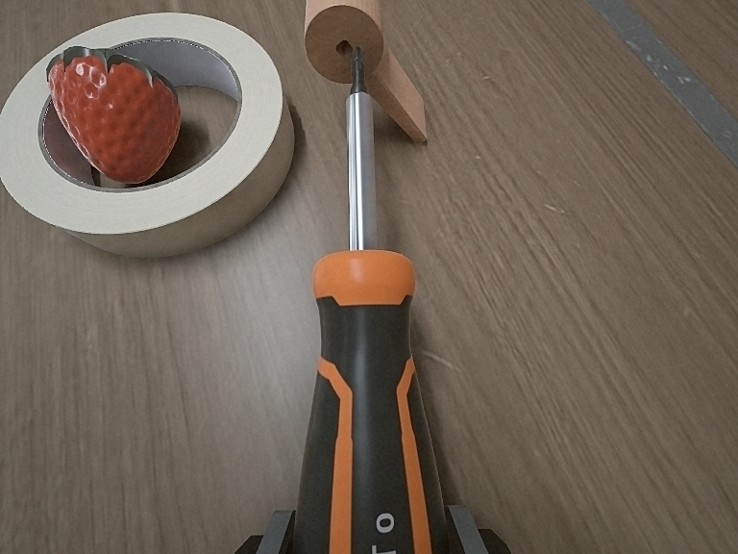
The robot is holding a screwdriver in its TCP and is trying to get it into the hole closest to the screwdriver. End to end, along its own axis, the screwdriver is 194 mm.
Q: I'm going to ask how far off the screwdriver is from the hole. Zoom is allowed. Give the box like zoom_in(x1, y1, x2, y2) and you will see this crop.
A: zoom_in(250, 0, 440, 190)
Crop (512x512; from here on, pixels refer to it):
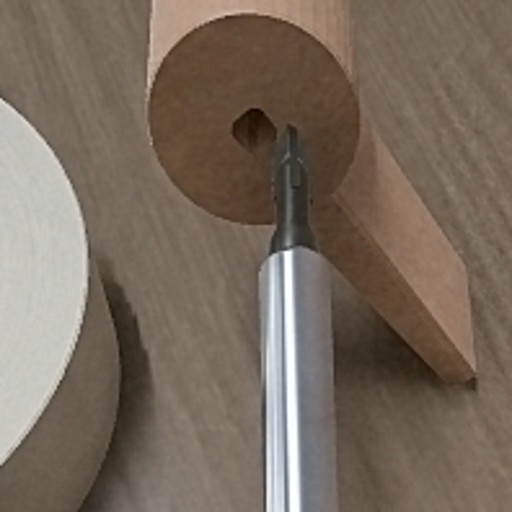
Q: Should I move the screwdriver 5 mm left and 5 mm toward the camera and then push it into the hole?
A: Not yet. That move goes the wrong way. Tilt the screwdriver's tail end 10 degrees toward the camera, pivoting on its leading end. Move the screwdriver 5 mm left and 5 mm away from the camera. Then slide it straight in.
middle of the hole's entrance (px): [254, 131]
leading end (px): [290, 128]
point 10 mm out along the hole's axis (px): [254, 188]
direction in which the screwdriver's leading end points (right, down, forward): [-0.03, -0.99, 0.15]
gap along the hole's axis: 6 mm
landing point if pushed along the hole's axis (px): [290, 94]
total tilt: 10 degrees
